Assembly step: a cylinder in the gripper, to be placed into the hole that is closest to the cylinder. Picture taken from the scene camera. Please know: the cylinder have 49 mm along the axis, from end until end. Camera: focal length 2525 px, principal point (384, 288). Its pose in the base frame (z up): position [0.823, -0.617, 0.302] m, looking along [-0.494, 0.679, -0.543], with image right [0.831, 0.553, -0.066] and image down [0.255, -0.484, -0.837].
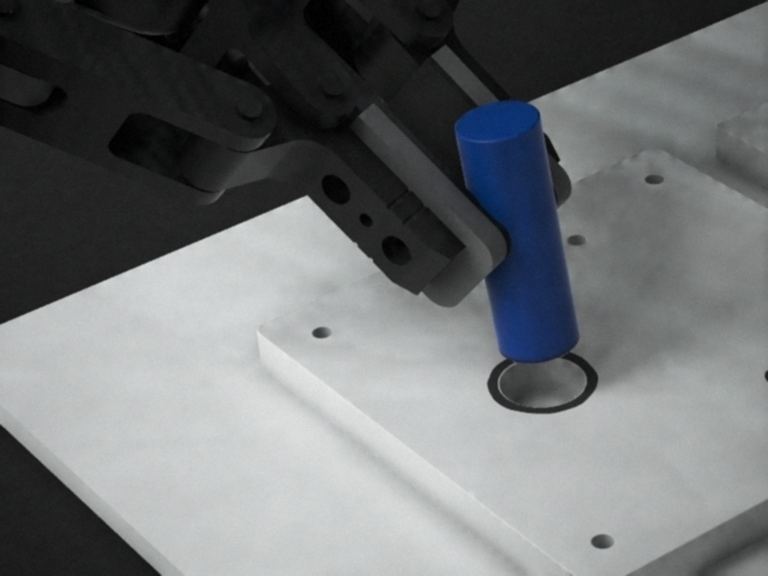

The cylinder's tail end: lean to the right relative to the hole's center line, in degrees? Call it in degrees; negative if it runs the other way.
-7
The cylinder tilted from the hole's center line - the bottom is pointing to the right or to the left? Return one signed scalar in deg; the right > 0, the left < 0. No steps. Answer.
7
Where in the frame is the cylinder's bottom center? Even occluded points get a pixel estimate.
(539, 342)
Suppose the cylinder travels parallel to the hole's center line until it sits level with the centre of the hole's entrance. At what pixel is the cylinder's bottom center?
(540, 381)
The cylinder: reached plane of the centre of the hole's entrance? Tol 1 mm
No
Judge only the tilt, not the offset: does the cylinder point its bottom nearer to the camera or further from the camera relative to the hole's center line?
Nearer
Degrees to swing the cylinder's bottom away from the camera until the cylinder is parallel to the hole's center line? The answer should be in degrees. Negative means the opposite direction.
2
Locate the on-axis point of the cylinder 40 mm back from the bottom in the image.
(505, 163)
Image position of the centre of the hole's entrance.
(542, 381)
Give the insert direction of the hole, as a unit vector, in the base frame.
[0.00, 0.00, -1.00]
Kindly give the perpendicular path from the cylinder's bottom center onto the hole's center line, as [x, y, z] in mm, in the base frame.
[0.2, 0.2, 0.0]
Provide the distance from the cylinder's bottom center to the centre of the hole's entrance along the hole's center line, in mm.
9 mm
